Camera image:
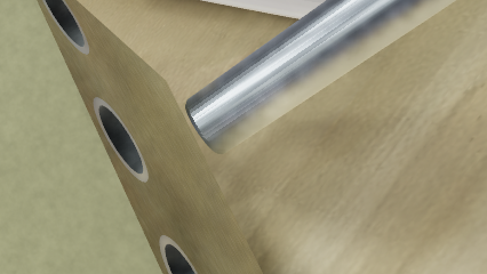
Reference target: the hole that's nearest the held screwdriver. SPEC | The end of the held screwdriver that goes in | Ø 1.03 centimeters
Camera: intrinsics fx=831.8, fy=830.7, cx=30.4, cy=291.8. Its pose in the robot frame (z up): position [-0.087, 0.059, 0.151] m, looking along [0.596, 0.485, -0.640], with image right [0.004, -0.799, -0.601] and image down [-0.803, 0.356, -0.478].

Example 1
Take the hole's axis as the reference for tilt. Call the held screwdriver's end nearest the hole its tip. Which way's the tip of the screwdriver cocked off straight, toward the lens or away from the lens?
Away
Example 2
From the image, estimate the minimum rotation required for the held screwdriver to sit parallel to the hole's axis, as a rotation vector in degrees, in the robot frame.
[4, 1, 0]
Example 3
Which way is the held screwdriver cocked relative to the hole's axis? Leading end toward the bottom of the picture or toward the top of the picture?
down
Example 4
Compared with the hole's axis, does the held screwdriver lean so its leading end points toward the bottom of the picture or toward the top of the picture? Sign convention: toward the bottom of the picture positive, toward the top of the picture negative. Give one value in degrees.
3
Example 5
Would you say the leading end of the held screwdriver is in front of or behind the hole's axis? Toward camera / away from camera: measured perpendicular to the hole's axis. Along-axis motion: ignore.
behind
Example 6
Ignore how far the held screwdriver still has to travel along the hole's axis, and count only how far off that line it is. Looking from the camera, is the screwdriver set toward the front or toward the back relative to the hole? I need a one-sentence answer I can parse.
It is set toward the back.
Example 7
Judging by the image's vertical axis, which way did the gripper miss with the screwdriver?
Down
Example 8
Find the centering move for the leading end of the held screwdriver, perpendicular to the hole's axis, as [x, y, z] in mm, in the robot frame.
[0.1, 0.0, 6.7]
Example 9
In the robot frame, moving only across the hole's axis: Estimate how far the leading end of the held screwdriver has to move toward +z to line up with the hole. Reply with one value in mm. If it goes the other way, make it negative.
6.7
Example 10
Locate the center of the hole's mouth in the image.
(121, 139)
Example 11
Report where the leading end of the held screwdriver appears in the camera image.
(202, 128)
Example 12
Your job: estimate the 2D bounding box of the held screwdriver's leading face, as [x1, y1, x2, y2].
[183, 101, 221, 156]
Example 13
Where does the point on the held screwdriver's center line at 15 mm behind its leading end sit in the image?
(287, 70)
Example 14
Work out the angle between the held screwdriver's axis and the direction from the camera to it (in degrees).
79
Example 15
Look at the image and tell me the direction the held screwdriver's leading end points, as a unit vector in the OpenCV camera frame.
[-0.74, 0.49, 0.45]
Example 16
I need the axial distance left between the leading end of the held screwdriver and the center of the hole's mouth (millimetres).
10.8
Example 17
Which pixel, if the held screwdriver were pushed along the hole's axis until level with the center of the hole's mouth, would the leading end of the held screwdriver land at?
(143, 165)
